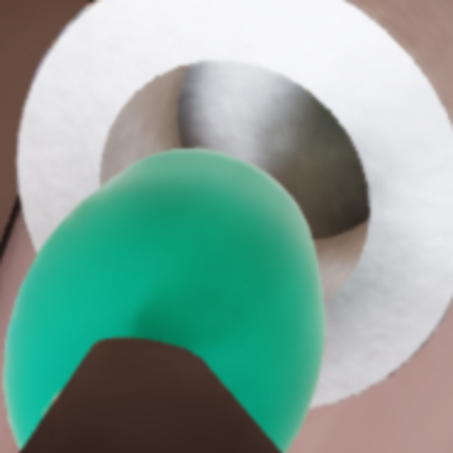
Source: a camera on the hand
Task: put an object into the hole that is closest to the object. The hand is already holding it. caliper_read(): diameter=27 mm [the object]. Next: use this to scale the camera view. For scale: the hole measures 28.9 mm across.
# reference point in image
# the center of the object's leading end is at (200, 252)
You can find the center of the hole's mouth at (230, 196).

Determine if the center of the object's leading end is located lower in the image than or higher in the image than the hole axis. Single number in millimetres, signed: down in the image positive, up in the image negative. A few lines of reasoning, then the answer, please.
Leading end at (200, 252), hole at (230, 196)
Gap along the axis ≈ 4.5 mm
Pushed straight in, it lands at (214, 235)
Its miss has a component of 40.7 px down in the image
Scale that way ≈ 9.09 px/mm
Offset = 40.7 / 9.09 = 4.5 mm
=> 4.5

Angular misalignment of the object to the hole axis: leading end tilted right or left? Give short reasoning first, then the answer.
Leading end at (200, 252)
10 mm back along its center line: (182, 299)
If it were straight, that would be at (166, 293)
The difference has a component of 15.4 px right
At about 10.26 px/mm, that's 15.4 / 10.26 = 1.5 mm
Its rear end leans asin(1.5 / 10) = 9° that way, so its leading end points left
=> left

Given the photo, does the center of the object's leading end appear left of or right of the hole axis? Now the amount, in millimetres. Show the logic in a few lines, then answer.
Leading end at (200, 252), hole at (230, 196)
Gap along the axis ≈ 4.5 mm
Pushed straight in, it lands at (214, 235)
Its miss has a component of 15.2 px left
Scale that way ≈ 9.32 px/mm
Offset = 15.2 / 9.32 = 1.6 mm
=> 1.6 mm left
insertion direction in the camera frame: [0.32, -0.23, 0.92]
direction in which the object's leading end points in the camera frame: [0.18, -0.28, 0.94]
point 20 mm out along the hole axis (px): (162, 274)
